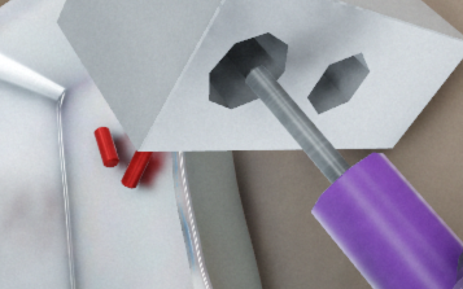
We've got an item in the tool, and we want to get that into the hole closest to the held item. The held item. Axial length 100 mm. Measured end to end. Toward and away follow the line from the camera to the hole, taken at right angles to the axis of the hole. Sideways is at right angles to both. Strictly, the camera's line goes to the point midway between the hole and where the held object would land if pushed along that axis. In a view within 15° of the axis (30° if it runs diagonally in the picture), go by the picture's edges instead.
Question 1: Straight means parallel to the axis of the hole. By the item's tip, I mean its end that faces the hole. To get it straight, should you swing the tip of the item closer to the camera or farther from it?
farther
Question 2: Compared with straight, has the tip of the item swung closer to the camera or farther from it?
closer
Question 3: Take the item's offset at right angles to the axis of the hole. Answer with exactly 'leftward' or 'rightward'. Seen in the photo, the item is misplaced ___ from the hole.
rightward
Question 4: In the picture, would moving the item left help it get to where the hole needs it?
Yes
